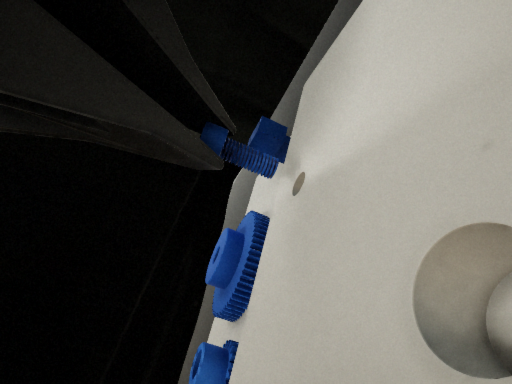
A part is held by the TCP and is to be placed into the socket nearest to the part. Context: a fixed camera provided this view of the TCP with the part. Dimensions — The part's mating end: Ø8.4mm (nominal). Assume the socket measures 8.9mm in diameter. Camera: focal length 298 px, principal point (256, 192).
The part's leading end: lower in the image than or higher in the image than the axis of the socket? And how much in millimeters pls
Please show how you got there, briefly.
Leading end at (274, 169), socket at (298, 183)
Gap along the axis ≈ 9.0 mm
Pushed straight in, it lands at (296, 178)
Its miss has a component of 3.9 px up in the image
Scale that way ≈ 2.79 px/mm
Offset = 3.9 / 2.79 = 1.4 mm
Final answer: 1.4 mm higher
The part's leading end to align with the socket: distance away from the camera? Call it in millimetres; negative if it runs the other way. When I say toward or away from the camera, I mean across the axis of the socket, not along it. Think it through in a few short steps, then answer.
Leading end at (274, 169), socket at (298, 183)
Gap along the axis ≈ 9.0 mm
Pushed straight in, it lands at (296, 178)
Its miss has a component of 4.1 px away from the camera
Scale that way ≈ 0.85 px/mm
Offset = 4.1 / 0.85 = 4.8 mm
Final answer: -4.8
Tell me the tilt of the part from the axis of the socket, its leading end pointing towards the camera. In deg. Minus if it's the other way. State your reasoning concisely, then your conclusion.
If it were straight, the part would be seen about 77° from end-on
It's seen about 78° from end-on
Its rear end leans 78 - 77 = 1° away from the camera, so its leading end points towards the camera
Final answer: +1
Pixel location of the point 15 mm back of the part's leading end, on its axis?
(235, 153)
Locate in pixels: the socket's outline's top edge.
(303, 171)
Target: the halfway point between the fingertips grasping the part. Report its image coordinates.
(216, 151)
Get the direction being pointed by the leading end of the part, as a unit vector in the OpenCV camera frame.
[0.92, 0.35, 0.19]
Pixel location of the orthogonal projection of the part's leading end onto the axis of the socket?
(275, 173)
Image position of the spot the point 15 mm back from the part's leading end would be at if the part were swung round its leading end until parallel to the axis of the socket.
(235, 152)
